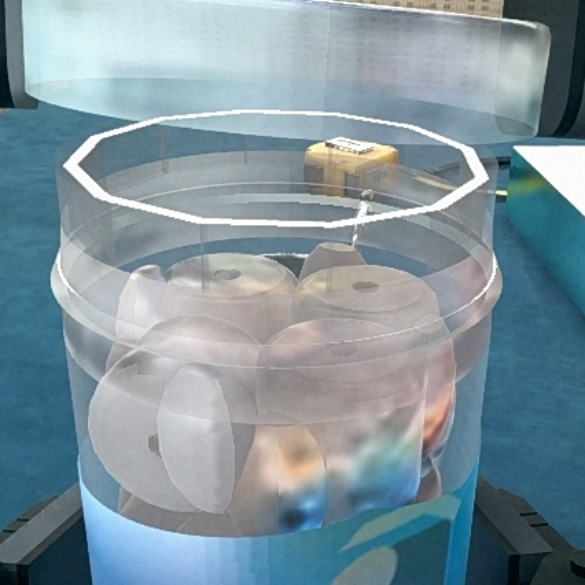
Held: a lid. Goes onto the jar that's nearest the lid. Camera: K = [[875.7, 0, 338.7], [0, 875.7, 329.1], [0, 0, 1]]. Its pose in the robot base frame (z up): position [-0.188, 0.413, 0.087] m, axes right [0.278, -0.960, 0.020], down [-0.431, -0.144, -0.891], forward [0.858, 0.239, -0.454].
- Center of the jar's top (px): (285, 153)
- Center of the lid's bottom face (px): (287, 104)
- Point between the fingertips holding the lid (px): (290, 91)
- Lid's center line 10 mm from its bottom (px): (293, 10)
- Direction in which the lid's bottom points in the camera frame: [-0.09, 0.94, 0.33]
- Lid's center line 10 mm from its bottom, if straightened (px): (286, 10)
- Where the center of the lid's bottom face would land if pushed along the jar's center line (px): (287, 161)

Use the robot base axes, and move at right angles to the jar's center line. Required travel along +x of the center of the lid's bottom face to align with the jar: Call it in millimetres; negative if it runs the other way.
3.2

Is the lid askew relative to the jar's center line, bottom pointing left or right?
Left

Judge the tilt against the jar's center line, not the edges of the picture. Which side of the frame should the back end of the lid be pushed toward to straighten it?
Left

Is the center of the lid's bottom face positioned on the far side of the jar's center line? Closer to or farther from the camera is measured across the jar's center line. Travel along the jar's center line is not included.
No

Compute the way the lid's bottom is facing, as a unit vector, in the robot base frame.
[-0.14, 0.03, -0.99]

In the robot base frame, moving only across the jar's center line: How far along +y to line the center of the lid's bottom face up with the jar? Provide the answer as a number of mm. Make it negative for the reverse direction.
1.4

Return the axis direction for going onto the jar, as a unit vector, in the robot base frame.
[0.00, 0.00, -1.00]

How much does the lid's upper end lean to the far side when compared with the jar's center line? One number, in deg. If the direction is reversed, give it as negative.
7

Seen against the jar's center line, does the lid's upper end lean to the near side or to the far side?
Far side

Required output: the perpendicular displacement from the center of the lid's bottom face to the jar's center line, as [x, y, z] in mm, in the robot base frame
[3.2, 1.4, 0.0]
